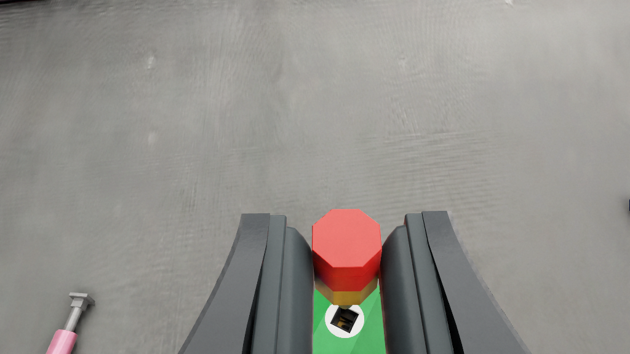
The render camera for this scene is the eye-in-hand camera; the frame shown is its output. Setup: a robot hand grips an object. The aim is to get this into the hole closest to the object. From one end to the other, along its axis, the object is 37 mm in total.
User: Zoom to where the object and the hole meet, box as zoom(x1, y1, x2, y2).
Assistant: zoom(270, 204, 420, 354)
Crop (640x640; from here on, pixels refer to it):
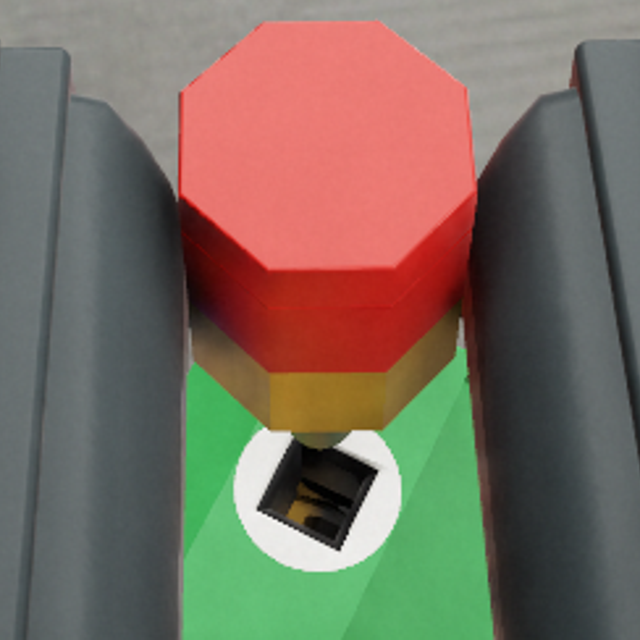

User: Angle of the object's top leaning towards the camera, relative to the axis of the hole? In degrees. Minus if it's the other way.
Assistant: -1

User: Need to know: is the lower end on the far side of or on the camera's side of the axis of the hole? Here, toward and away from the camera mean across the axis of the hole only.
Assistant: Camera's side

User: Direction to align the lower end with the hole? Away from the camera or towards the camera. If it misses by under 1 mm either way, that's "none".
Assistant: Away

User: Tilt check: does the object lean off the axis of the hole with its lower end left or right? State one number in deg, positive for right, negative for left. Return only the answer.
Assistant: -1

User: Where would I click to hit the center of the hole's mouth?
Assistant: (317, 488)

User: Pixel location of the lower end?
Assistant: (319, 425)

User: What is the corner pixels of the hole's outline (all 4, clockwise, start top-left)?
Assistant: (299, 433), (375, 470), (337, 545), (260, 506)

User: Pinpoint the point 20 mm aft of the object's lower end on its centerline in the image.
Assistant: (322, 287)

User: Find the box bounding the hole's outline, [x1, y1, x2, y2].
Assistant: [260, 433, 375, 545]

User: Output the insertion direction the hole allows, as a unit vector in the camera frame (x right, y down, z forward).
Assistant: [0.06, 0.62, 0.78]

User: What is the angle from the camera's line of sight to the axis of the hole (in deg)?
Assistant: 21

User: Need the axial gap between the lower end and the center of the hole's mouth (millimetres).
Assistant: 20

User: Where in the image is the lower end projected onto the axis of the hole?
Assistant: (316, 377)

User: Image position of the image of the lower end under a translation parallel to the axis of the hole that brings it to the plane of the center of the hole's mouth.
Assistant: (321, 533)

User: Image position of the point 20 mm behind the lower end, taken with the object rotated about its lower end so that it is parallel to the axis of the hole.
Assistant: (318, 291)

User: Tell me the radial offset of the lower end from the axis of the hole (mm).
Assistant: 4
